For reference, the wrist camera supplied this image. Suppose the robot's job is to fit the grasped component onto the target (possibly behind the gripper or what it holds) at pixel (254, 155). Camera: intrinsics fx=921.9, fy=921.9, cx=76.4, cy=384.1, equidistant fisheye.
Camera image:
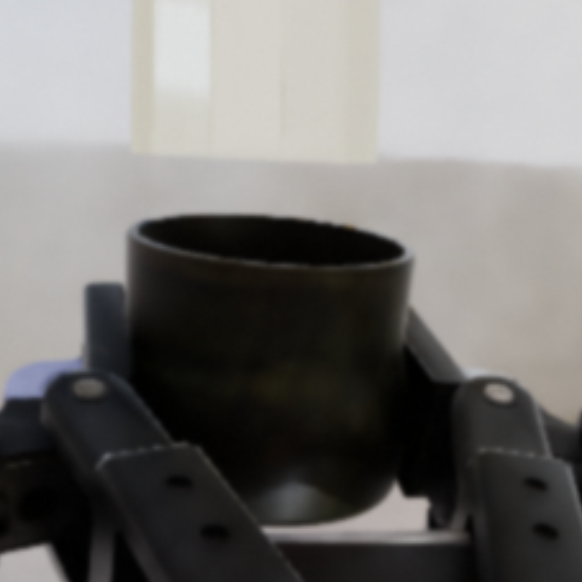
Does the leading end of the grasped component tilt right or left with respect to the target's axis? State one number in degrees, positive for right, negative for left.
+1
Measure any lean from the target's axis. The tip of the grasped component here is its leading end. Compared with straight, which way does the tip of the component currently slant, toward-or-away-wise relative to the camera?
Toward the camera
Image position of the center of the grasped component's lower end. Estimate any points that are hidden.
[272, 235]
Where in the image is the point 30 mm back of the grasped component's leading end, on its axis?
[258, 411]
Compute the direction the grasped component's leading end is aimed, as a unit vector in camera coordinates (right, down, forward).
[0.01, -0.94, -0.34]
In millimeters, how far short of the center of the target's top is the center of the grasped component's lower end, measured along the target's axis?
12.4 mm
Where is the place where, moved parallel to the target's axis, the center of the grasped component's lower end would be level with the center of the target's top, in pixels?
[274, 158]
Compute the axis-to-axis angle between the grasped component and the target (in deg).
4°
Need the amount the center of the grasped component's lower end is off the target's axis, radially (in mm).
10.0 mm
